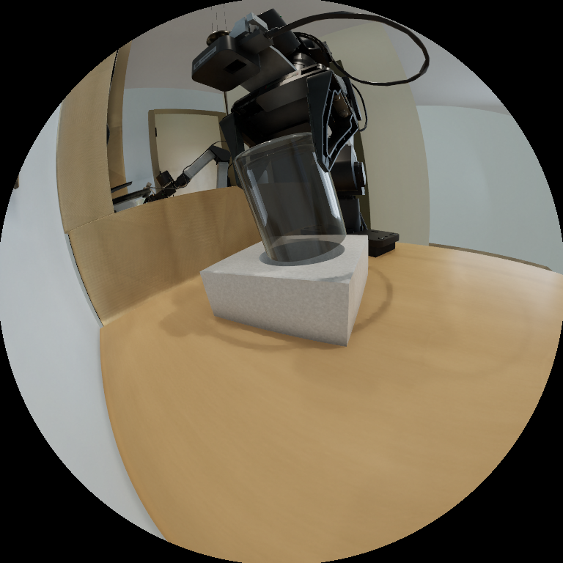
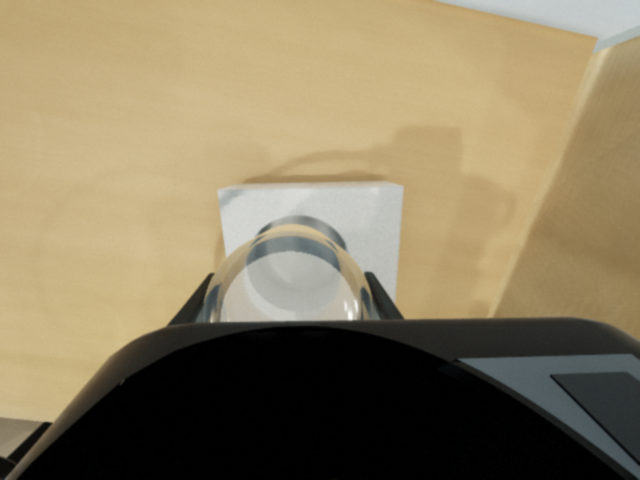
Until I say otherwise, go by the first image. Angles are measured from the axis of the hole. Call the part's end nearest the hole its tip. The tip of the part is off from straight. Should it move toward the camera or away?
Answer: toward
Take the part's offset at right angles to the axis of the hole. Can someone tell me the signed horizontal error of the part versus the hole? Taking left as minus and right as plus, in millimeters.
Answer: +4.6 mm
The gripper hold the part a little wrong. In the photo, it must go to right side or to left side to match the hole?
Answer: Left side
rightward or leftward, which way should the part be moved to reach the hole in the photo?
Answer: leftward
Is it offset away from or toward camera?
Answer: Away
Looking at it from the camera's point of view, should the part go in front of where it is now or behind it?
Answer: front
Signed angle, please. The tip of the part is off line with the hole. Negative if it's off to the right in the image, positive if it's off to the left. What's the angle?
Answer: -9°
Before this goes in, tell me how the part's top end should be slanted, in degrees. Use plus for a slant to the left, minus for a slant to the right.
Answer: -9°
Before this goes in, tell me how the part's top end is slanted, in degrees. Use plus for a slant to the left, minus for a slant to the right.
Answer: +9°
